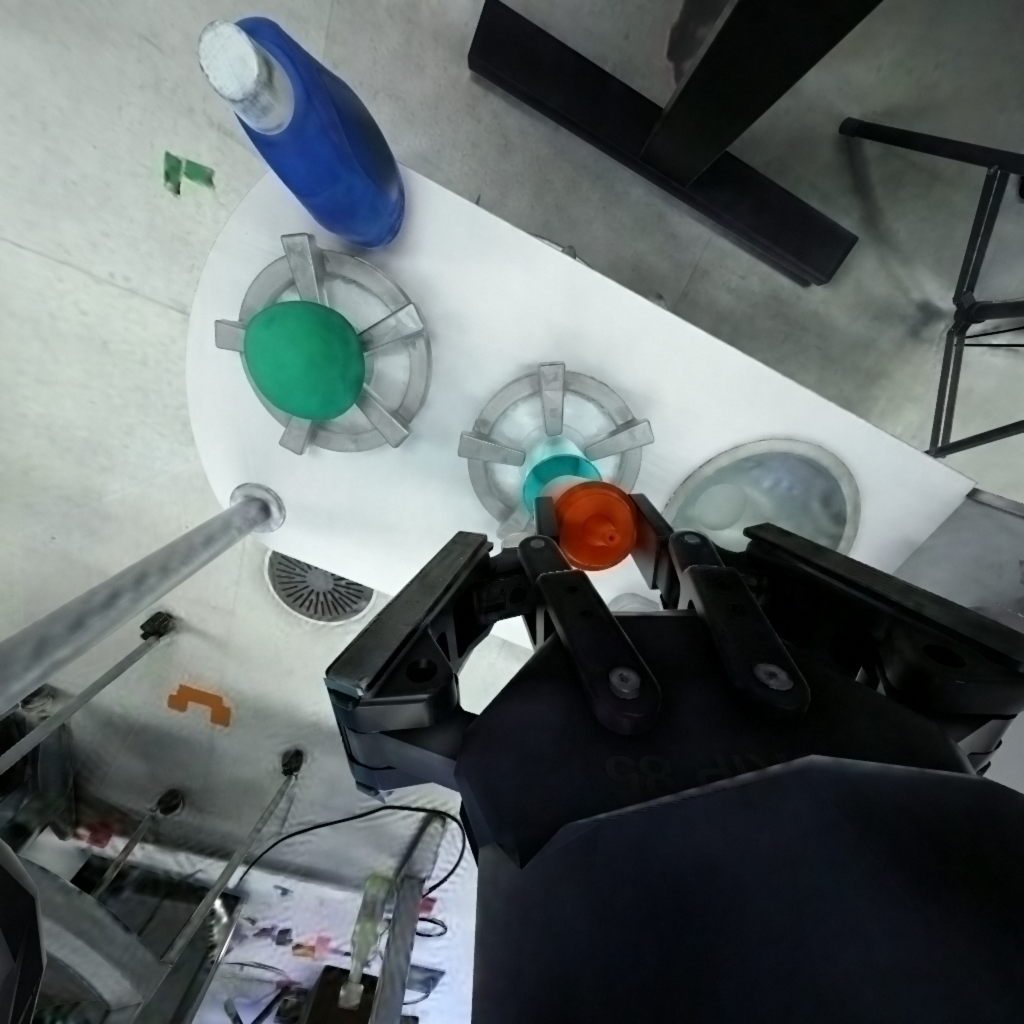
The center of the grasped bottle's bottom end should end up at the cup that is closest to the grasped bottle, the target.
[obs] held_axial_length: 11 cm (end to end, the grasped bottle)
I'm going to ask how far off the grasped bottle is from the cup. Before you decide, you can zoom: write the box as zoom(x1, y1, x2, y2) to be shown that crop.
zoom(430, 380, 740, 690)
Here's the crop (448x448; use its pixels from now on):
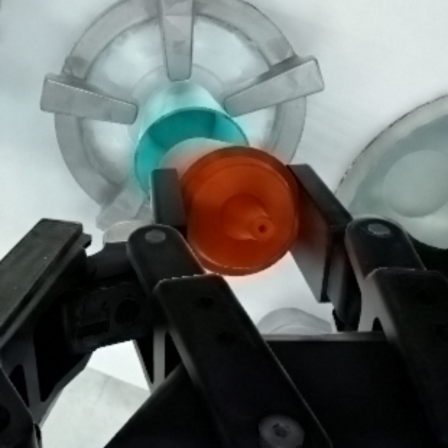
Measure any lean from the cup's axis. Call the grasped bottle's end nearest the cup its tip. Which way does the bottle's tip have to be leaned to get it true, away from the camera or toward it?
Toward
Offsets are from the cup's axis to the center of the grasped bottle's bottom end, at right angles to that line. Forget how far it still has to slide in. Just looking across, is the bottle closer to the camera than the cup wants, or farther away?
farther away
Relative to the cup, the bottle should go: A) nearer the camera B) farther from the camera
A
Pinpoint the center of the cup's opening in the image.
(192,164)
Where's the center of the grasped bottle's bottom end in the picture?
(198,180)
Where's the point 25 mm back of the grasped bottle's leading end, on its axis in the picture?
(205,191)
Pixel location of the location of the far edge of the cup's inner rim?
(206,212)
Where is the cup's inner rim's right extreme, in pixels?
(247,149)
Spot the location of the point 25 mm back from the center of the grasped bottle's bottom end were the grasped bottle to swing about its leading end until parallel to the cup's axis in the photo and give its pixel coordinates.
(206,206)
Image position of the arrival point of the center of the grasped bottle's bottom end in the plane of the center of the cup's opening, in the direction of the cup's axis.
(197,176)
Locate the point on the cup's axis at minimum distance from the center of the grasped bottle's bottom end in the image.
(193,168)
